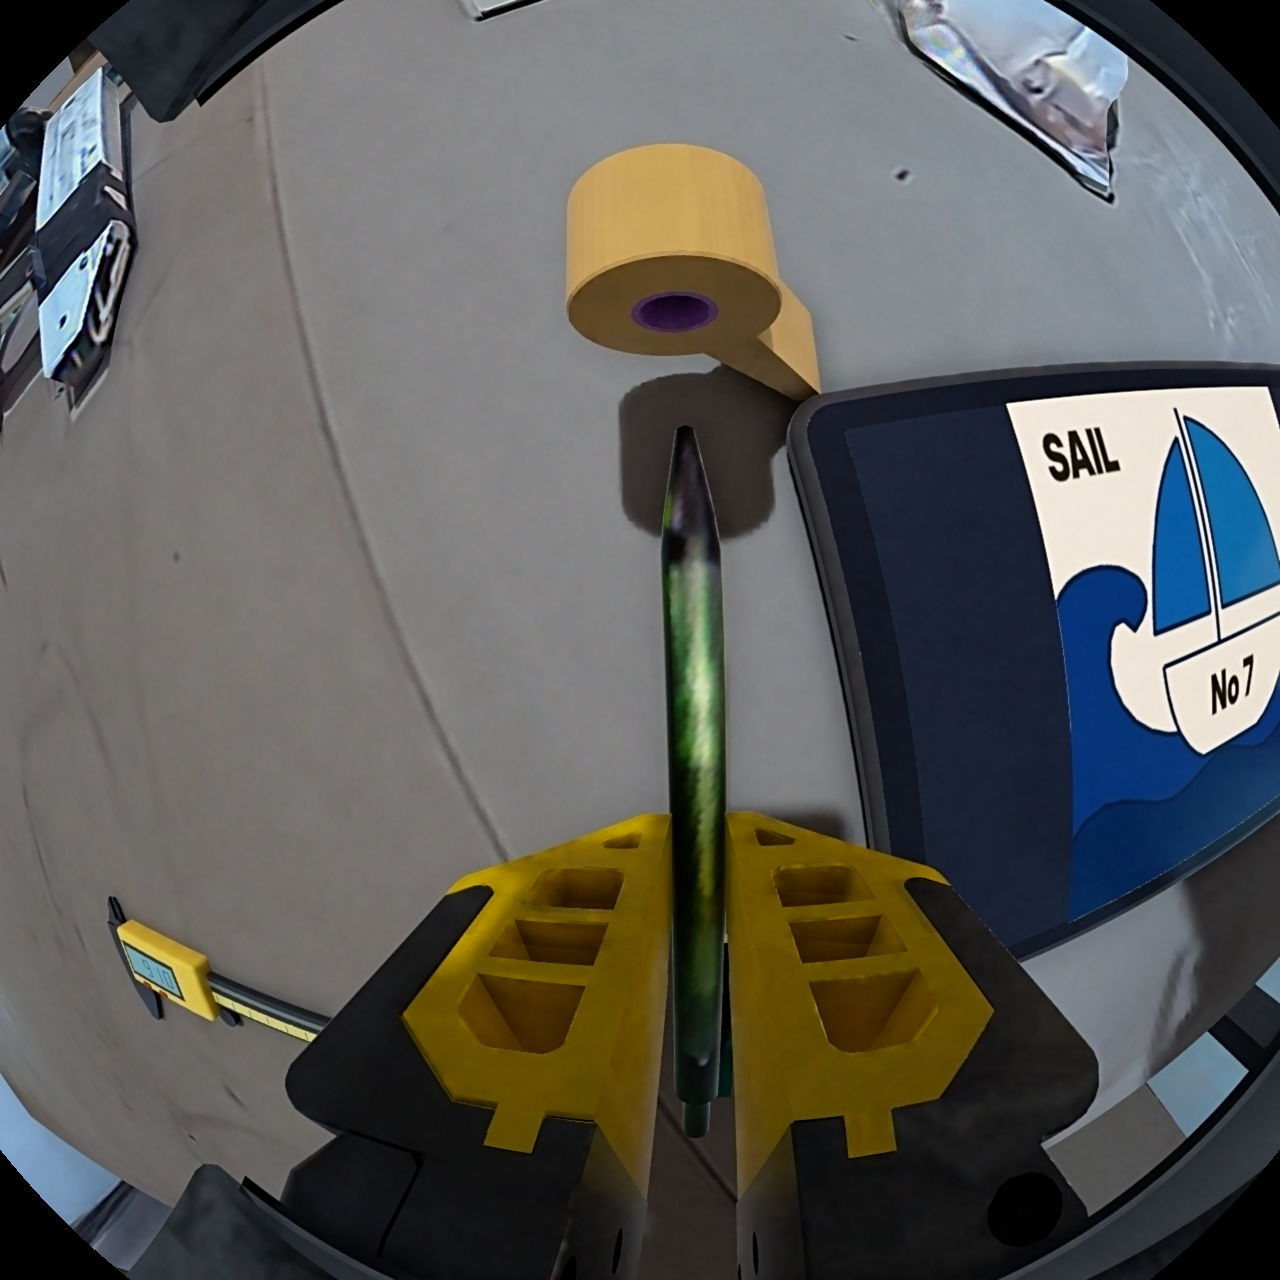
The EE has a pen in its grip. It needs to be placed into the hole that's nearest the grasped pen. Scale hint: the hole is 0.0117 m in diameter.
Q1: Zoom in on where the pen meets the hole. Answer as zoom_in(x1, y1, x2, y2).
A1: zoom_in(570, 250, 950, 630)
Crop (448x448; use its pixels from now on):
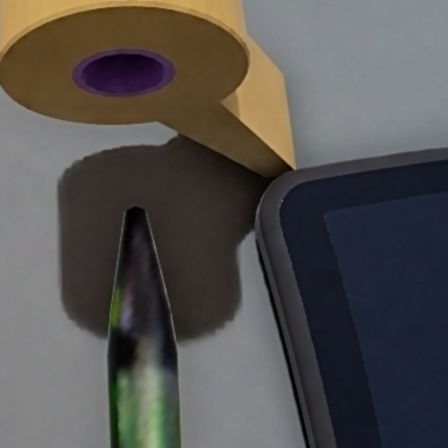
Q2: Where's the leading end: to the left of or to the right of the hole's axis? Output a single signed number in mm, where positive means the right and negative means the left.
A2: 0.4
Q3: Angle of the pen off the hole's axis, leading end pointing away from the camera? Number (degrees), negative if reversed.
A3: 0
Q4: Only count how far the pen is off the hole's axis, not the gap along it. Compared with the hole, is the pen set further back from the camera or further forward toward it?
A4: Further back
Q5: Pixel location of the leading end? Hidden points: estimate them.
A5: x=134, y=204
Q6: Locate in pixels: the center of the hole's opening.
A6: x=123, y=74
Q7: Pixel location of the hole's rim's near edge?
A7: x=122, y=53
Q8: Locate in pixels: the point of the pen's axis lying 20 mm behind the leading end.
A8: x=142, y=348
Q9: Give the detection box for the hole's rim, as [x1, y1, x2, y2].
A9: [81, 53, 165, 93]
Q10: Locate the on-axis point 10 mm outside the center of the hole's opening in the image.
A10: x=127, y=136
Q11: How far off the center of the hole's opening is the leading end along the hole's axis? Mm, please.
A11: 19.0 mm
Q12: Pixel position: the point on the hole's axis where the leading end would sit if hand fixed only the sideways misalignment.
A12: x=131, y=197
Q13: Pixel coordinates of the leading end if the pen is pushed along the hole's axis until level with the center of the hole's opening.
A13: x=127, y=84
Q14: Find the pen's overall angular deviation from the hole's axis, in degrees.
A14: 0
